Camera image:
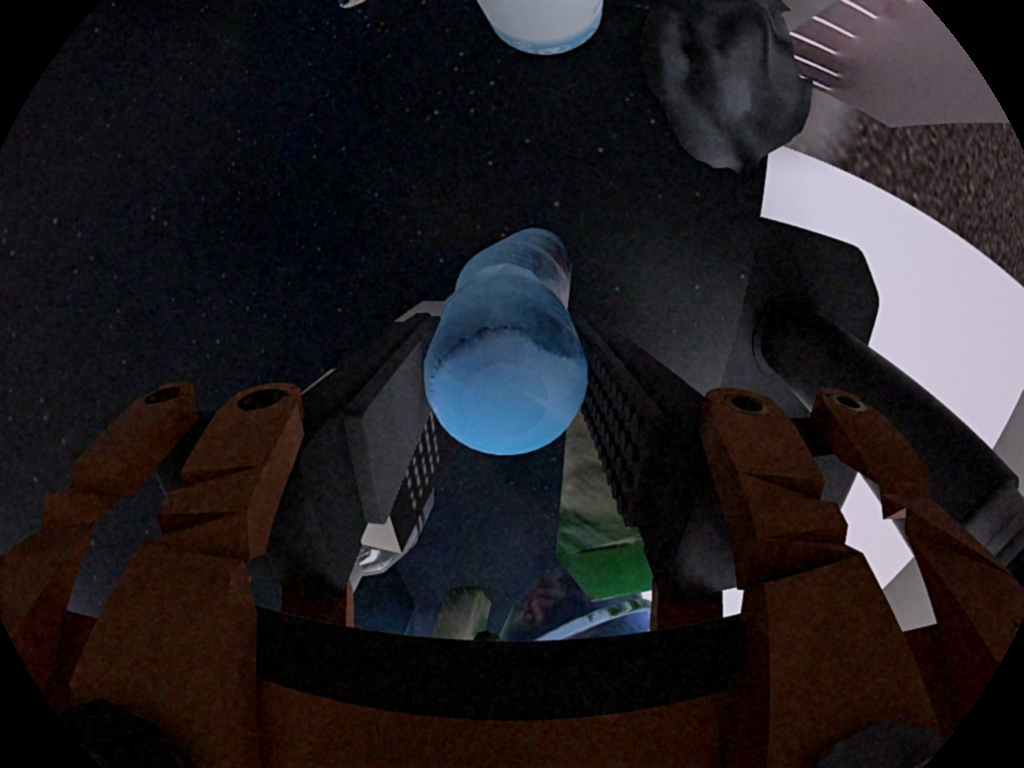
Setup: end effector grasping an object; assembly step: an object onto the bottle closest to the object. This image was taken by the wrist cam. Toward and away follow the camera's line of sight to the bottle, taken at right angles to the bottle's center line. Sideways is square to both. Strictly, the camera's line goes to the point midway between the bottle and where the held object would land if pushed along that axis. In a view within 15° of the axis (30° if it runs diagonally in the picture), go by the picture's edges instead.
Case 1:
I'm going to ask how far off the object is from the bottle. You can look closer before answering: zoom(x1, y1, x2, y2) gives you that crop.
zoom(400, 240, 650, 490)
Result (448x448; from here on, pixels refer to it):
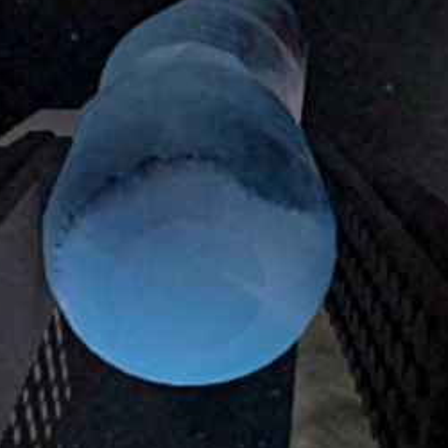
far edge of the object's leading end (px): (136, 273)
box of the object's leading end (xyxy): [70, 62, 310, 284]
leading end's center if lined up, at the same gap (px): (151, 177)

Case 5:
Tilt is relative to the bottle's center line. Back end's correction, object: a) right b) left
b

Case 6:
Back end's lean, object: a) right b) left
a
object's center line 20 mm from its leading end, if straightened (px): (163, 233)
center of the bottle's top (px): (159, 165)
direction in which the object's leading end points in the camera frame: [-0.01, -0.49, 0.87]
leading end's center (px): (190, 181)
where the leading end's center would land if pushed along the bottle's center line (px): (196, 168)
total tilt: 10.1 deg
